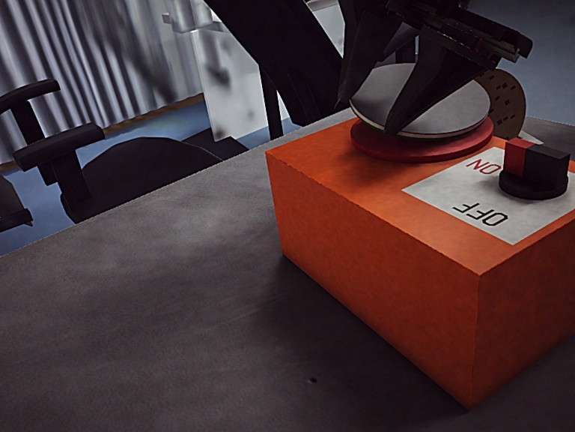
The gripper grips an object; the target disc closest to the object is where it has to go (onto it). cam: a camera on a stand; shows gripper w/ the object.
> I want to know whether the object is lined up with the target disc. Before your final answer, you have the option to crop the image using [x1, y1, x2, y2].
[280, 0, 570, 290]
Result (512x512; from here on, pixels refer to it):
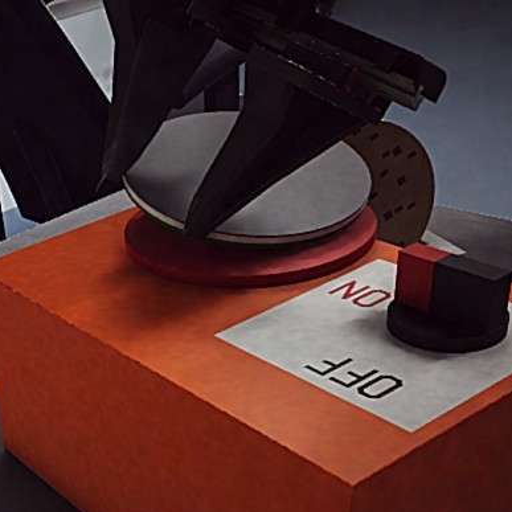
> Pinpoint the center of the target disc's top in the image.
(246,222)
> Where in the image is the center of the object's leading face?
(242,178)
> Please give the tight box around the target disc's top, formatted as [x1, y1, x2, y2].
[124, 180, 376, 275]
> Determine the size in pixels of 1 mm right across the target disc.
2.2
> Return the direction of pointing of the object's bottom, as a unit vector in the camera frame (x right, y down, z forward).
[0.02, 0.73, 0.68]
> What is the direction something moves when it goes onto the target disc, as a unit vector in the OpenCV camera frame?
[0.13, 0.85, 0.51]
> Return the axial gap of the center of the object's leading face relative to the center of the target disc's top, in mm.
15.5 mm
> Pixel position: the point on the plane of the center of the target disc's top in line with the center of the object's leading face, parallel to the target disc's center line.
(242,210)
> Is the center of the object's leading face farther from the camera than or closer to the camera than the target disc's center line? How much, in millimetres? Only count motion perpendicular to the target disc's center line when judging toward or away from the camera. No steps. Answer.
Farther, 15.7 mm
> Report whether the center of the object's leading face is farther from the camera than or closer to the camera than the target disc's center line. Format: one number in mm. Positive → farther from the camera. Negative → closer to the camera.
+15.7
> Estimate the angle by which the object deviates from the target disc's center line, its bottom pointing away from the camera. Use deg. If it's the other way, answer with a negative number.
+10
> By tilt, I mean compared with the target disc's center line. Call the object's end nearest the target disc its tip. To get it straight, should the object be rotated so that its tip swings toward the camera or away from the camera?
Toward the camera
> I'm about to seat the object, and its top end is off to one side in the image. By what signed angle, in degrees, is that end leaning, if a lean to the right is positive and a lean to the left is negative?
9°
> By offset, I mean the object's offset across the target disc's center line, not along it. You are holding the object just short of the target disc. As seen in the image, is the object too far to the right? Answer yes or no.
No
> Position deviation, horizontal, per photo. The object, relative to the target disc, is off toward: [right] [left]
Left
